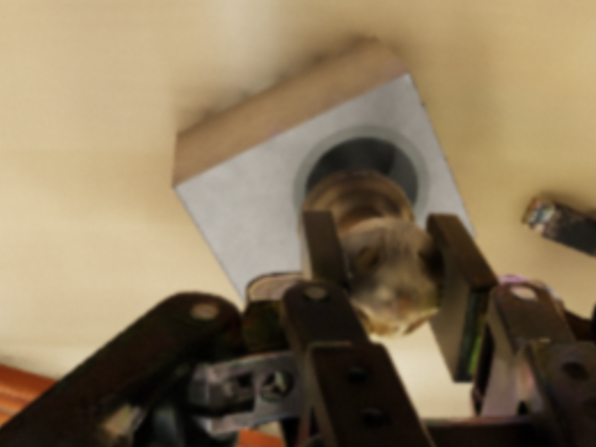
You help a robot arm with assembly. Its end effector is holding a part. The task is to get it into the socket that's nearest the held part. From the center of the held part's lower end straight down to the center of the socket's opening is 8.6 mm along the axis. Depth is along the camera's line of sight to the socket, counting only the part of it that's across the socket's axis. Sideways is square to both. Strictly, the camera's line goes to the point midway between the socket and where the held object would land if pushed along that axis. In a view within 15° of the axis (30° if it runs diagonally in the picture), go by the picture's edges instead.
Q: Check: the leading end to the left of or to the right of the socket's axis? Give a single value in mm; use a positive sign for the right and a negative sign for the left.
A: -5.3

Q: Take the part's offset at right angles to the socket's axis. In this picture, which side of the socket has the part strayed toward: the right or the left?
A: It has strayed toward the left.

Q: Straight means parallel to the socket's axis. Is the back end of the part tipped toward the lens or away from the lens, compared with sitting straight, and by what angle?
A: Toward the lens, 12.3°

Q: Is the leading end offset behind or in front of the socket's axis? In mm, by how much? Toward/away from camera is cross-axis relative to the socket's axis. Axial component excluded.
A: behind, 4.0 mm

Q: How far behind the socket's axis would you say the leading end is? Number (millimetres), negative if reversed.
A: 4.0
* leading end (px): (355,225)
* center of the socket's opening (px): (362,192)
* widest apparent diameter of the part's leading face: 116 px
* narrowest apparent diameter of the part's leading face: 111 px
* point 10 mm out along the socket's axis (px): (369,207)
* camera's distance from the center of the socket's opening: 20.9 cm
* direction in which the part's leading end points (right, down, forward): [0.01, -0.29, 0.96]
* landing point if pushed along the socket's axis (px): (349,211)
